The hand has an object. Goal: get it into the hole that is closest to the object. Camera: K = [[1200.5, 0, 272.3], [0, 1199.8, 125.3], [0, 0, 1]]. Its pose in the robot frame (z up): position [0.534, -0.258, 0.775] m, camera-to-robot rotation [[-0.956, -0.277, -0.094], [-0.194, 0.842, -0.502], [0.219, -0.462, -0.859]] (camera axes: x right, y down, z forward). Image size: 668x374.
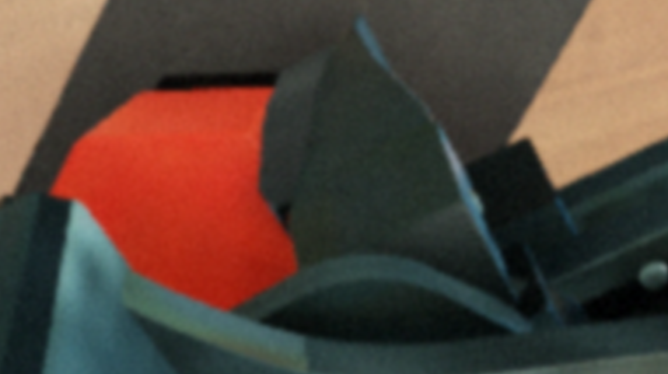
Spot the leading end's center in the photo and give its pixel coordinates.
(220, 211)
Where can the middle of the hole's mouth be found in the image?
(237, 190)
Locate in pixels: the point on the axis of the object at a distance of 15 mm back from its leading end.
(198, 248)
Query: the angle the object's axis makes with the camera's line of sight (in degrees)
18
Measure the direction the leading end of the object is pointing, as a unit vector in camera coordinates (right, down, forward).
[0.11, -0.20, 0.97]
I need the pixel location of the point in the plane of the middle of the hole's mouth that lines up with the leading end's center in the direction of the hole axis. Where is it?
(238, 191)
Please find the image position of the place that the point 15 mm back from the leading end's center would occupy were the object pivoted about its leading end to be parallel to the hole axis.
(191, 242)
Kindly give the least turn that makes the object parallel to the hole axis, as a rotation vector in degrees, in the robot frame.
[1, 2, -3]
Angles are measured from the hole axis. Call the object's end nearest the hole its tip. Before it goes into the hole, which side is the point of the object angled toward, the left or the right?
It's angled toward the left.
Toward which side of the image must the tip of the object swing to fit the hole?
Right
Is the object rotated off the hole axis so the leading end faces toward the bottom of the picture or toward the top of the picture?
up
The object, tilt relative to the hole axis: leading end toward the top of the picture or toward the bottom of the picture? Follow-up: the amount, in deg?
2 deg up
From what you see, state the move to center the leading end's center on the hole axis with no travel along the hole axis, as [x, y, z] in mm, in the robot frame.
[0.1, -0.1, 0.1]
